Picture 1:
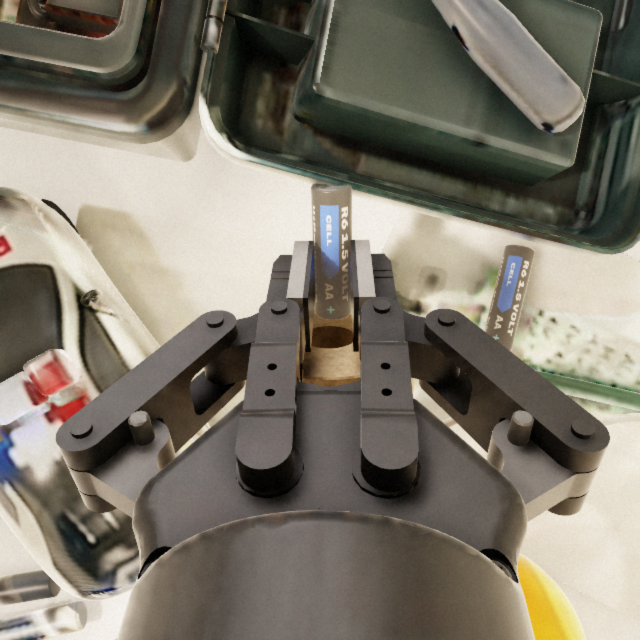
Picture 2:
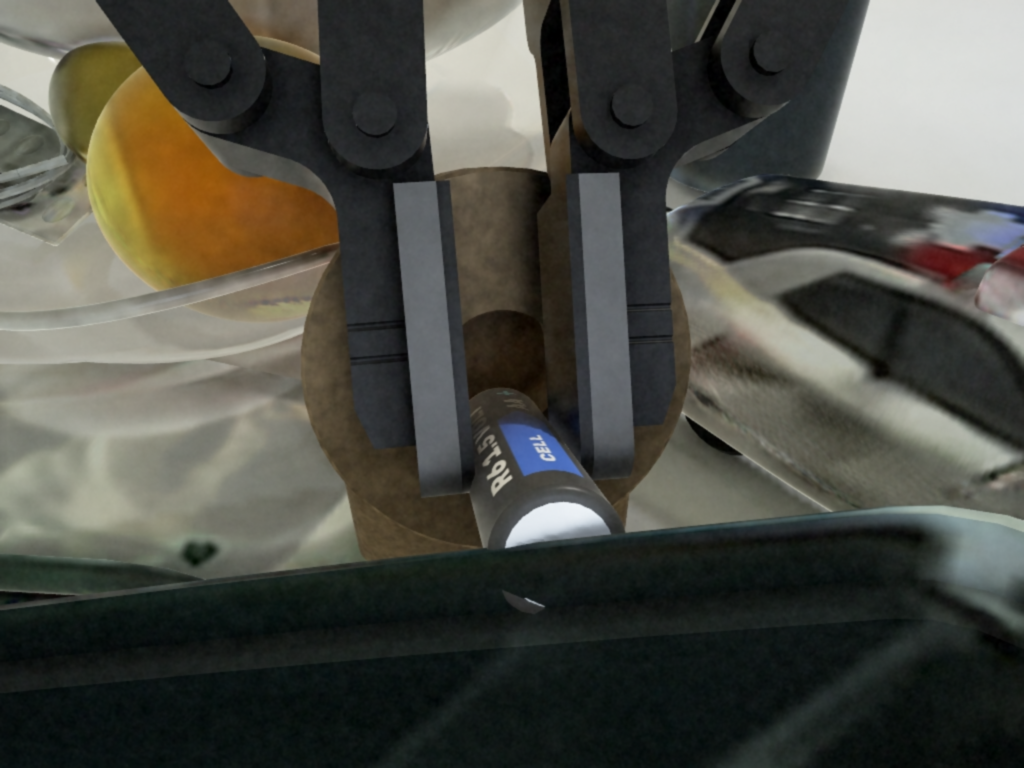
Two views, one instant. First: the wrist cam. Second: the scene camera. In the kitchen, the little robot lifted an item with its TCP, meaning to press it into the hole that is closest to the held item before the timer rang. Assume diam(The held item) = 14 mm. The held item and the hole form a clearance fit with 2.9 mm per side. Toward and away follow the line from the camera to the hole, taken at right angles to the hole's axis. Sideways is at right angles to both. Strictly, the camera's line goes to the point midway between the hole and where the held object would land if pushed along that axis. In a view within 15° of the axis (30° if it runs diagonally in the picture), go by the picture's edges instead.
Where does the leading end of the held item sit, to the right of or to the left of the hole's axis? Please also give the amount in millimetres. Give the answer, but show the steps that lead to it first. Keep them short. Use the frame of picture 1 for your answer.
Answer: Leading end at [333, 314], hole at [328, 336]
Gap along the axis ≈ 5.5 mm
Pushed straight in, it lands at [333, 328]
Its miss has a component of 4.4 px right
Scale that way ≈ 2.67 px/mm
Offset = 4.4 / 2.67 = 1.6 mm
=> Right, 1.6 mm
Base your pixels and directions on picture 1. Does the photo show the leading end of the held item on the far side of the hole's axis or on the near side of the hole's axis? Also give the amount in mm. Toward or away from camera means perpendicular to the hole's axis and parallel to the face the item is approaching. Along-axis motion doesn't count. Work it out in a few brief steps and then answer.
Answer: Picture 1: leading end at [333, 314], hole at [328, 336]
Picture 2: leading end at [498, 429], hole at [502, 370]
Let g be the gap along the axis, d the offset away from picture 1's camera, and s the offset to the right in picture 1
s ≈ 1.7 mm
In picture 1 it looks 8.3 mm out along the axis: 0.91 g + 0.42 d = 8.3
In picture 2 it looks 8.1 mm out along the axis: 0.27 g + 0.89 d - 0.36 s = 8.1
Solving: g = 5.4 mm, d = 8.2 mm
=> Far side, 8.2 mm
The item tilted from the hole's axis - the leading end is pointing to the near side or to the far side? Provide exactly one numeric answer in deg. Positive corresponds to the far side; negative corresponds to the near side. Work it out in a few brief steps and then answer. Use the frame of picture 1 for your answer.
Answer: If it were straight, the item would be seen about 68° from end-on
It's seen about 64° from end-on
Its rear end leans 68 - 64 = 4° to the near side, so its leading end points to the far side
=> +4
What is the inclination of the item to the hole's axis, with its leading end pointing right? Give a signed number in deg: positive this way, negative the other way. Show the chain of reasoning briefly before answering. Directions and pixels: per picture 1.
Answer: Leading end at [333, 314]
30 mm back along its center line: [332, 238]
If it were straight, that would be at [332, 237]
The difference has a component of 0.8 px left
At about 2.81 px/mm, that's 0.8 / 2.81 = 0.3 mm
Its rear end leans asin(0.3 / 30) = 1° that way, so its leading end points right
=> +1
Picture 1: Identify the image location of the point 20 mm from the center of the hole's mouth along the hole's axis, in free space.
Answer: [328, 285]
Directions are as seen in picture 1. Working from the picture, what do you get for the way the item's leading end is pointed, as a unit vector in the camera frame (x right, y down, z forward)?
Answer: [0.02, 0.89, 0.45]
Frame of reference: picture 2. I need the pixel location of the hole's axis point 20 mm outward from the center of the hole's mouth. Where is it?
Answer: [519, 405]
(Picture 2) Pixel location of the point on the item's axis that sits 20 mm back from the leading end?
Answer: [516, 466]
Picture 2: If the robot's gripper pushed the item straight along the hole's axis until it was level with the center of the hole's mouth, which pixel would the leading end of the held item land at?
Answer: [495, 418]
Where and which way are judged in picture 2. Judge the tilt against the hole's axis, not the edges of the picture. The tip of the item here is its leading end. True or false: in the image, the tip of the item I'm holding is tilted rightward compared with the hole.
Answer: False
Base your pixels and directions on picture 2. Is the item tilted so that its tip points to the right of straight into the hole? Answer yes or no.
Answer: no
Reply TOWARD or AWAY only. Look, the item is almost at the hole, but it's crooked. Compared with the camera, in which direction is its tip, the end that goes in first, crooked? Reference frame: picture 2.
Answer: AWAY
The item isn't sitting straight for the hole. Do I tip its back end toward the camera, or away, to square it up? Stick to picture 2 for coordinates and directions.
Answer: Away
